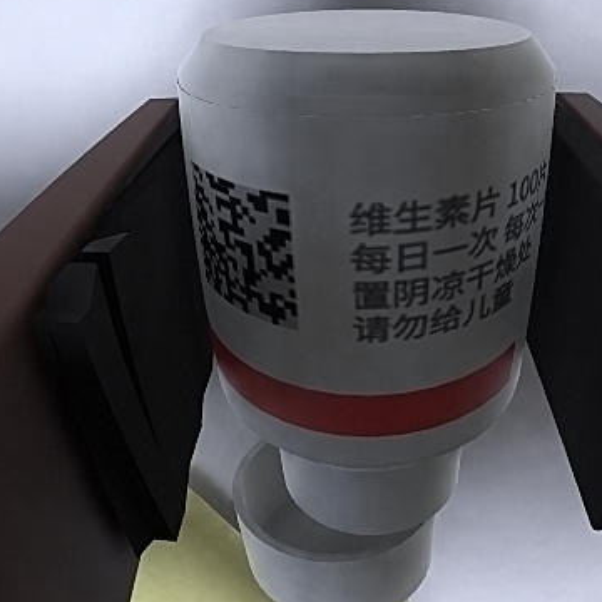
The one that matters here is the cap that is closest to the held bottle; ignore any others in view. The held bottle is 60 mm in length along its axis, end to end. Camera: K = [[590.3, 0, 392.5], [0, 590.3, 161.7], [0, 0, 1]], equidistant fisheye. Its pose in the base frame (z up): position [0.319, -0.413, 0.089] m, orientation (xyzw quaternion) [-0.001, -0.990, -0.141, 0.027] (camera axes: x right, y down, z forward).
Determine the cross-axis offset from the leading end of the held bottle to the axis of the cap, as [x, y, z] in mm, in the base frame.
[5.5, 0.0, -1.0]

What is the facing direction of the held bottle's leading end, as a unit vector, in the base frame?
[0.00, 1.00, -0.07]

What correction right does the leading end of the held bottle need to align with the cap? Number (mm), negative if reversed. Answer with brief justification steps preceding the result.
Leading end at x=371, y=465, cap at x=334, y=481
Gap along the axis ≈ 4.6 mm
Pushed straight in, it lands at x=371, y=486
Its miss has a component of 37.2 px right
Scale that way ≈ 6.8 px/mm
Offset = 37.2 / 6.8 = 5.5 mm
So: -5.5

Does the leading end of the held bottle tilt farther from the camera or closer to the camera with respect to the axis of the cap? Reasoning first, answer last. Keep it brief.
Leading end at x=371, y=465
50 mm back along its center line: x=367, y=123
If it were straight, that would be at x=366, y=114
The difference has a component of 7.5 px closer to the camera
At about 2.1 px/mm, that's 7.5 / 2.1 = 3.6 mm
Its rear end leans asin(3.6 / 50) = 4° that way, so its leading end points farther from the camera
So: farther

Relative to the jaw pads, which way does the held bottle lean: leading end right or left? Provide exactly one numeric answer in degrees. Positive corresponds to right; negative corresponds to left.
0

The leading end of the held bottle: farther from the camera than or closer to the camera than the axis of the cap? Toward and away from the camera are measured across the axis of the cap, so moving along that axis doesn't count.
closer

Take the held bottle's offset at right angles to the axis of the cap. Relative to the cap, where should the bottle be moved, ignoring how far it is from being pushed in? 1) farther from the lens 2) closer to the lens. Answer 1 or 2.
1
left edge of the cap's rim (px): x=241, y=481
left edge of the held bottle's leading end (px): x=283, y=467
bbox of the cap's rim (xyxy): [240, 422, 428, 554]
